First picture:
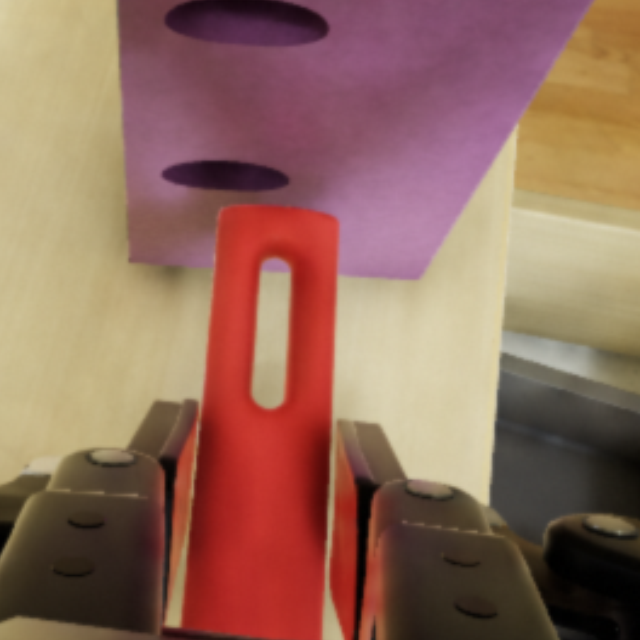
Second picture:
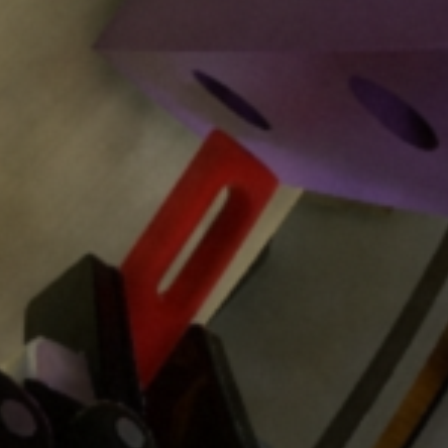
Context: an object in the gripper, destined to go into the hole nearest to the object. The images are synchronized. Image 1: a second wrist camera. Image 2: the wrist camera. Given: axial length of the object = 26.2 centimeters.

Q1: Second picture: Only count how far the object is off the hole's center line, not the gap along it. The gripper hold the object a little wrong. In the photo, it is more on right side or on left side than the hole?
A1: Right side
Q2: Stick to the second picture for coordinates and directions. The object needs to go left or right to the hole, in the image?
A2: Left
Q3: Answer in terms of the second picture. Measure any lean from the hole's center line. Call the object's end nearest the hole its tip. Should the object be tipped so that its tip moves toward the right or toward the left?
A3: Its tip should move toward the left.
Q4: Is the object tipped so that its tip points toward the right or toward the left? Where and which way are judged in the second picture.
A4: Its tip points toward the right.
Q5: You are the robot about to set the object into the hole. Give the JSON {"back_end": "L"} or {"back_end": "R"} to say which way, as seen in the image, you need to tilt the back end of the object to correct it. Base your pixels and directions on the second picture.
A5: {"back_end": "R"}
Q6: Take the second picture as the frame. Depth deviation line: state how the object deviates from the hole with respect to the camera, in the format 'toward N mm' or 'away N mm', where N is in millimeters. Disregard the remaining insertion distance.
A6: away 5 mm
